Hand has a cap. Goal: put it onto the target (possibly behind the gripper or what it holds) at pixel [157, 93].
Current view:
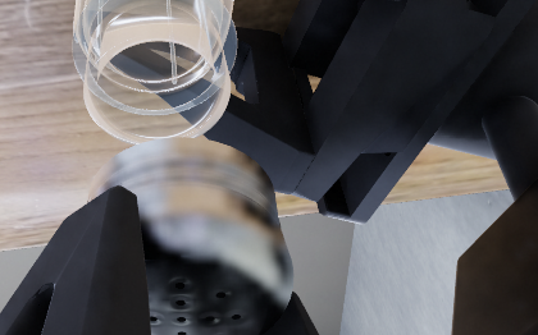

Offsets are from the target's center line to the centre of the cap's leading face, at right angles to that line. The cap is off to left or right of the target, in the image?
Right

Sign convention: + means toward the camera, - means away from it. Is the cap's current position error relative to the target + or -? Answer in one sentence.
The error is -.

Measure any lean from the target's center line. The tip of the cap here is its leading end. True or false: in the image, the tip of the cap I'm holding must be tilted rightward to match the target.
False

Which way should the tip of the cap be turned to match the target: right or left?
Left

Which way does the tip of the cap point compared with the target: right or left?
Right
